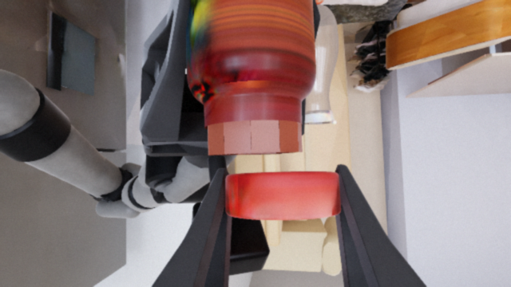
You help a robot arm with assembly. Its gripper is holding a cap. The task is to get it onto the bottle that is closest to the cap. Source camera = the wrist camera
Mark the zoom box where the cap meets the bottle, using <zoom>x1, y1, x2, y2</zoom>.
<zoom>190, 27, 450, 287</zoom>
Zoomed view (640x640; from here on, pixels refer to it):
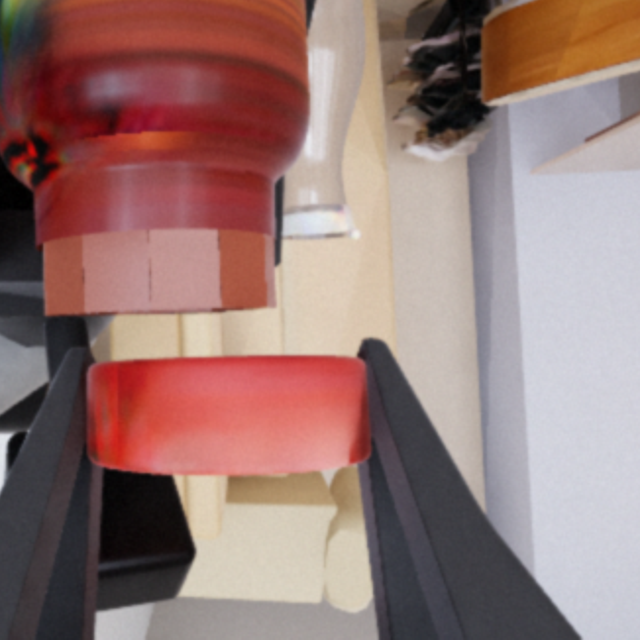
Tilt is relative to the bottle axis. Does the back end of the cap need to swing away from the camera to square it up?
Yes
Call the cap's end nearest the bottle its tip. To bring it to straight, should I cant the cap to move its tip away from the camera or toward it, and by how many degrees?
Tip toward the camera, 6°
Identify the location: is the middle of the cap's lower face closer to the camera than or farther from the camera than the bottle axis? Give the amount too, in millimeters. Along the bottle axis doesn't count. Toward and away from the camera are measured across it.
Unclear from this view: probably between 8.0 mm closer and 20.0 mm farther. I'd look again from closer, or from another side.
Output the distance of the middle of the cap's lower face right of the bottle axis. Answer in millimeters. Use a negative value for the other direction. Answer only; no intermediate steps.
+11.1
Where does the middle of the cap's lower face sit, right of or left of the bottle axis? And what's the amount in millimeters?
right, 11.1 mm
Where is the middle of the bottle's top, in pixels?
(159, 312)
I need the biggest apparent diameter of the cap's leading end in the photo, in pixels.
277 px
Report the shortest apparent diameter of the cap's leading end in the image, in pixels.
9 px
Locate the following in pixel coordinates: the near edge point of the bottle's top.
(152, 311)
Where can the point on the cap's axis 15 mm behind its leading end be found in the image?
(226, 449)
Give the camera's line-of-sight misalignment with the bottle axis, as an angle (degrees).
89 deg
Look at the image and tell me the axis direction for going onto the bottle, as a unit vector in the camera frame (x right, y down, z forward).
[-0.03, -1.00, 0.05]
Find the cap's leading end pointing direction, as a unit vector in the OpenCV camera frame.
[-0.02, -0.99, 0.15]
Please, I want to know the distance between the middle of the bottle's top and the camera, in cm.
11.3 cm
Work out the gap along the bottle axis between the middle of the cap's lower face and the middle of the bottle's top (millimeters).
8.6 mm
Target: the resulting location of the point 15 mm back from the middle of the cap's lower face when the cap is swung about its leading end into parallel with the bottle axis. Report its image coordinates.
(226, 448)
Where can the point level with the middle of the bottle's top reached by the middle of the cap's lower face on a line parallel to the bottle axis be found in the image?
(222, 311)
